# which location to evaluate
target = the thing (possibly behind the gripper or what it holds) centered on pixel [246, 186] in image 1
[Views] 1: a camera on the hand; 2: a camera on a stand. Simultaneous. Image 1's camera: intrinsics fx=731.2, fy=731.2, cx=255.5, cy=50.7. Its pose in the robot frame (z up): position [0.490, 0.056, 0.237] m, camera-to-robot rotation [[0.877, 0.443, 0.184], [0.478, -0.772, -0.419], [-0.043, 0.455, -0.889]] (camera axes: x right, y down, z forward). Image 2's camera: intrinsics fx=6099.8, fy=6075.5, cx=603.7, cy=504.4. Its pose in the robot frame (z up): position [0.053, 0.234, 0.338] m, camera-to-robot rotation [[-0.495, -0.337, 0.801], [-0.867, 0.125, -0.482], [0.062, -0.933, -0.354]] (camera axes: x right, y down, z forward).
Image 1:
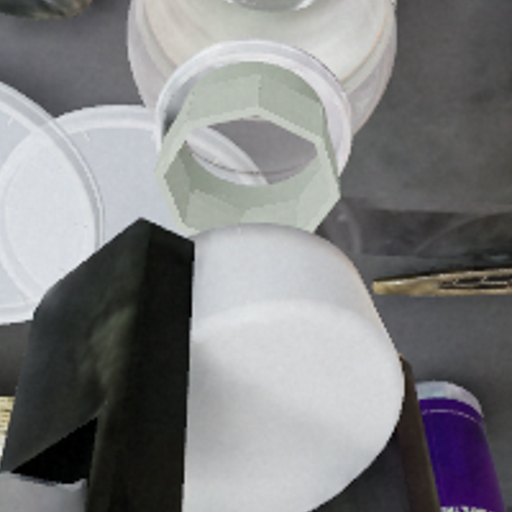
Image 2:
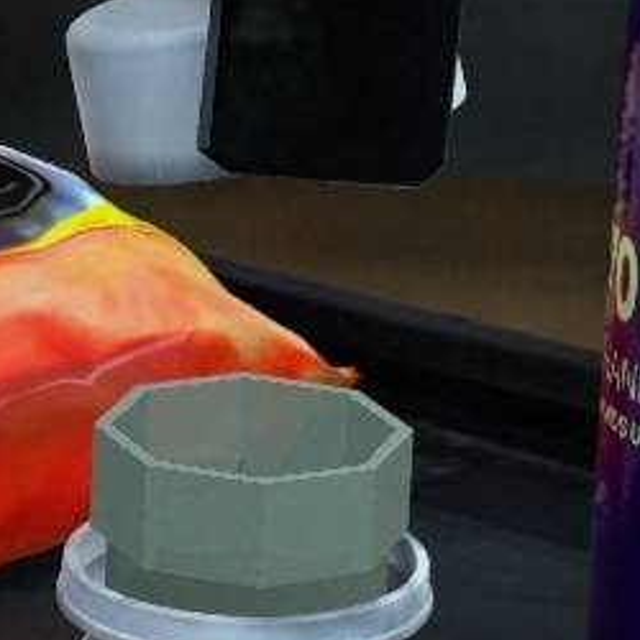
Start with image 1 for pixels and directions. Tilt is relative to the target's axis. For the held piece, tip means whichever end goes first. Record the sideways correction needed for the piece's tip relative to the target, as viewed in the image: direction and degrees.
Right, 16°
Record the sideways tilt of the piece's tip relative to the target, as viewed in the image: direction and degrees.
Left, 16°
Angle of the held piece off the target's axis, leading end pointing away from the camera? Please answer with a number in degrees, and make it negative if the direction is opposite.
+4
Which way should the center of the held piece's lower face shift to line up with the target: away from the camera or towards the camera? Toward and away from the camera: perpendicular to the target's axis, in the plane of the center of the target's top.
Towards
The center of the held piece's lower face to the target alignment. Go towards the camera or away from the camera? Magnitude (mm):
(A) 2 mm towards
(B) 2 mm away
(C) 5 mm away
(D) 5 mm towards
A
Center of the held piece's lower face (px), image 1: (233, 336)
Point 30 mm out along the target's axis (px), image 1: (233, 341)
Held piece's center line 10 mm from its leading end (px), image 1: (252, 403)
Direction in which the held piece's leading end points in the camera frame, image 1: [-0.24, -0.40, 0.89]
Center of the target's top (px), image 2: (254, 426)
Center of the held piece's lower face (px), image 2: (279, 134)
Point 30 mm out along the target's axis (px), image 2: (268, 114)
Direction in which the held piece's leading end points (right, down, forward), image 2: [0.20, 0.95, 0.25]
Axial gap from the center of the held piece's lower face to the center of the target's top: 28 mm
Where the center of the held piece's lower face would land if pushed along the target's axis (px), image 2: (266, 421)
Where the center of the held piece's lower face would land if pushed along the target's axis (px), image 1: (246, 194)
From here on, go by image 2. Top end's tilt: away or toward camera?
away
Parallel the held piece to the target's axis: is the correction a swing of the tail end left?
No
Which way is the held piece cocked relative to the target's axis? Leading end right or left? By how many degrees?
15 degrees right
